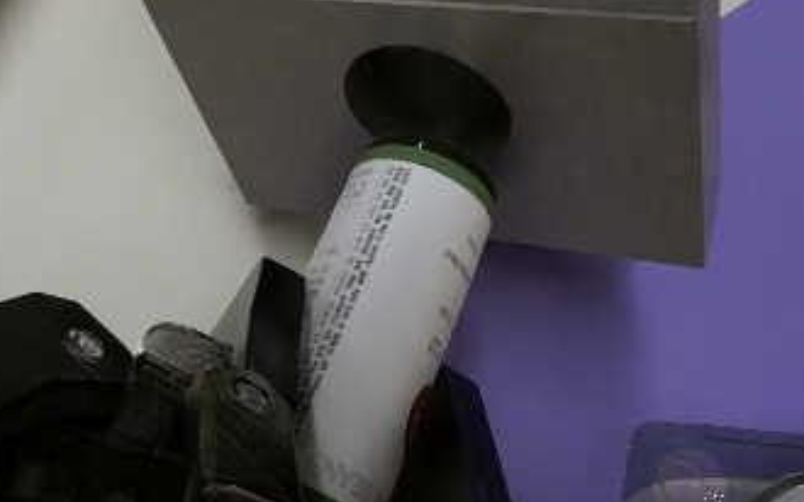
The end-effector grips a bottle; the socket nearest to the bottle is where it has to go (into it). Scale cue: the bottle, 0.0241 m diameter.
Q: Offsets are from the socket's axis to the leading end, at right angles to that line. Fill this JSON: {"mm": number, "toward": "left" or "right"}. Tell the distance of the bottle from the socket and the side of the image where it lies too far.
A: {"mm": 4.8, "toward": "right"}
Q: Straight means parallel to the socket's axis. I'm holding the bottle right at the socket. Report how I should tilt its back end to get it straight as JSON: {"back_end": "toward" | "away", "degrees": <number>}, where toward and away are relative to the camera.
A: {"back_end": "toward", "degrees": 5}
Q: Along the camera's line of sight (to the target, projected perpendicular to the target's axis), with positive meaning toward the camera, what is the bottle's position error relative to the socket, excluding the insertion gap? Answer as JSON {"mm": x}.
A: {"mm": -8.7}
